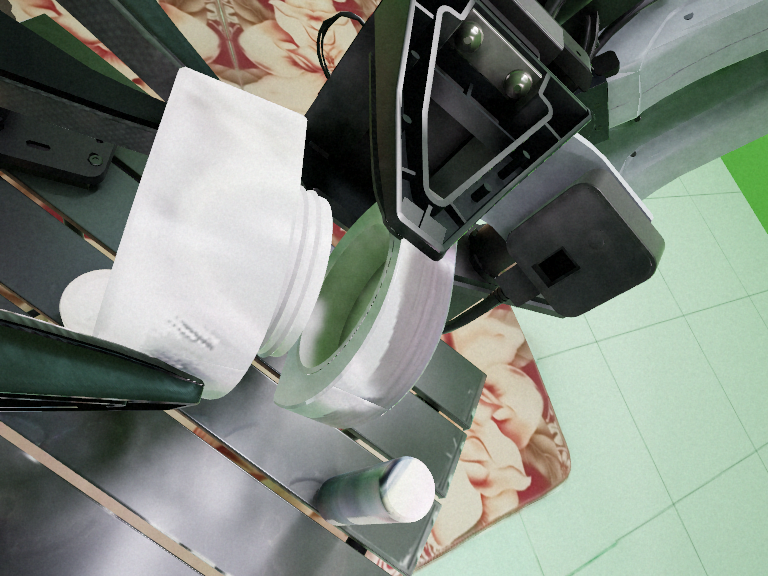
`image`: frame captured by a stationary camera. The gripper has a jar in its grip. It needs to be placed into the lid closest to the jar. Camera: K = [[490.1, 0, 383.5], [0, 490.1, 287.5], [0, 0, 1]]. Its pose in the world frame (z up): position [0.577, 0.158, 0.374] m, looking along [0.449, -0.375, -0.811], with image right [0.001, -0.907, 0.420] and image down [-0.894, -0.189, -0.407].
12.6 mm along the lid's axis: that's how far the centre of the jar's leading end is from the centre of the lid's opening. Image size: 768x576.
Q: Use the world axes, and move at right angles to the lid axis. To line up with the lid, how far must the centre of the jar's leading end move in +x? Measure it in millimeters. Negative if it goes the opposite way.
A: 4.1
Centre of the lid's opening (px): (340, 292)
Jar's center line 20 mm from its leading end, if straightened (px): (208, 229)
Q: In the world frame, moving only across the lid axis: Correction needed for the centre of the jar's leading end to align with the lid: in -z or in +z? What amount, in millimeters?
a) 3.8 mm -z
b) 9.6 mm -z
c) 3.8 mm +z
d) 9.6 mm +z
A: a
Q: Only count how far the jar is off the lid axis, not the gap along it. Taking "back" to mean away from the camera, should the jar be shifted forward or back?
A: back
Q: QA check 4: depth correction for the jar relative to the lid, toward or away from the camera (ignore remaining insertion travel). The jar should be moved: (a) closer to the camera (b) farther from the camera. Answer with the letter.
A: b
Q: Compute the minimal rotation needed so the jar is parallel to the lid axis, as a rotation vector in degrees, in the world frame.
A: [2, 1, -12]
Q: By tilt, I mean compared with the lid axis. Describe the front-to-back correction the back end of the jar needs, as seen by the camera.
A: Leaning away from the camera
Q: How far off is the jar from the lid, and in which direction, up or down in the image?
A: 1.5 mm down
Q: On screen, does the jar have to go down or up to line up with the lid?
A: Up
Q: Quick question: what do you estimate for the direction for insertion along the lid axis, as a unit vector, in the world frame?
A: [-0.25, -0.96, -0.15]
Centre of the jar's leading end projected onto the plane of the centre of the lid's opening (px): (344, 302)
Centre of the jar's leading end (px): (295, 275)
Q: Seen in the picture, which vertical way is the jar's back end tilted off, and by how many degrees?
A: Down, 11°
